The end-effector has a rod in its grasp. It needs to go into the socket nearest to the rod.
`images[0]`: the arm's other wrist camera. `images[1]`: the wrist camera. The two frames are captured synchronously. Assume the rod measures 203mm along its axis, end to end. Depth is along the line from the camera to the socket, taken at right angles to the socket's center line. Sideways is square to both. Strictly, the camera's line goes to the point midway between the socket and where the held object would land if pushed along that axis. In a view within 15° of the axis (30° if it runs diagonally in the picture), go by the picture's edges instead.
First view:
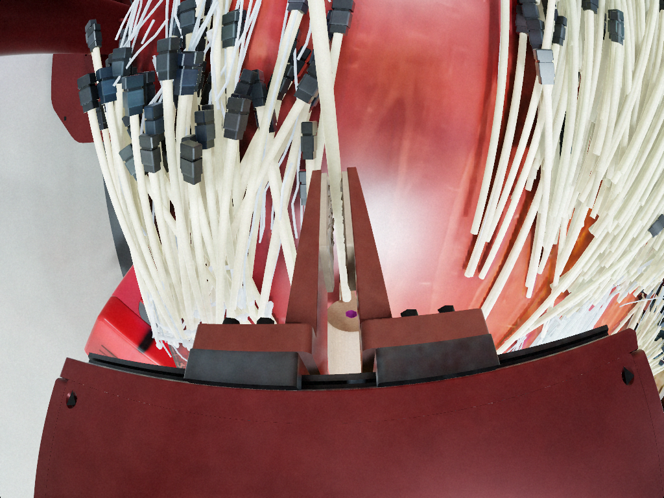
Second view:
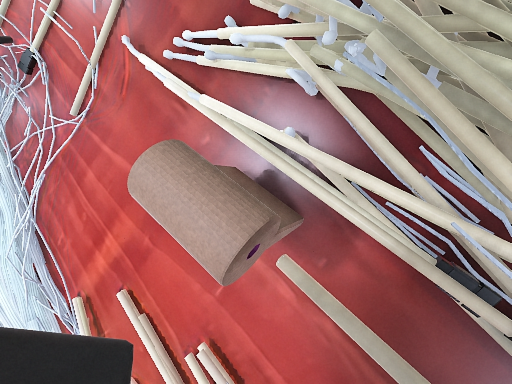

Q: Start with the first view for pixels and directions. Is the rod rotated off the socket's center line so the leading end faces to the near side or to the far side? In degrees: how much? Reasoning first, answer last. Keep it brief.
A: If it were straight, the rod would be seen about 51° from end-on
It's seen about 37° from end-on
Its rear end leans 51 - 37 = 14° to the near side, so its leading end points to the far side
So: 14° to the far side
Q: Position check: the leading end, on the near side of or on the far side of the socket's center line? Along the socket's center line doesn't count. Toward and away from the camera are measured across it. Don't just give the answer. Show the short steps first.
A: The first view: leading end at (346, 298), socket at (351, 314)
The second view: leading end at (281, 260), socket at (253, 251)
Let g be the gap along the axis, d the offset away from the first view's camera, and s the offset to the right in the first view
s ≈ -2.8 mm
In the first view it looks 8.7 mm out along the axis: 0.75 g + 0.66 d + 0.01 s = 8.7
In the second view it looks 8.8 mm out along the axis: 0.98 g + 0.2 d + 0.09 s = 8.8
Solving: g = 8.5 mm, d = 3.6 mm
So: Far side
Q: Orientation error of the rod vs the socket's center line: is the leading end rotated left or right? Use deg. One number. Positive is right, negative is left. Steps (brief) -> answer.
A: Leading end at (346, 298)
50 mm back along its center line: (340, 229)
If it were straight, that would be at (346, 215)
The difference has a component of 6.0 px left
At about 2.2 px/mm, that's 6.0 / 2.2 = 2.7 mm
Its rear end leans asin(2.7 / 50) = 3° that way, so its leading end points right
So: 3
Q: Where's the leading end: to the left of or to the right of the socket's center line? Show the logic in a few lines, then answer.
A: Leading end at (346, 298), socket at (351, 314)
Gap along the axis ≈ 8.6 mm
Pushed straight in, it lands at (346, 310)
Its miss has a component of 4.8 px left
Scale that way ≈ 1.74 px/mm
Offset = 4.8 / 1.74 = 2.8 mm
So: Left
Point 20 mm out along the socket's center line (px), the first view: (351, 285)
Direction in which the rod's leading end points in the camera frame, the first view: [0.09, 0.73, 0.68]
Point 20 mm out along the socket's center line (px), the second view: (301, 293)
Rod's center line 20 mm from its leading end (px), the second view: (330, 305)
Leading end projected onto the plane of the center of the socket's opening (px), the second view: (261, 243)
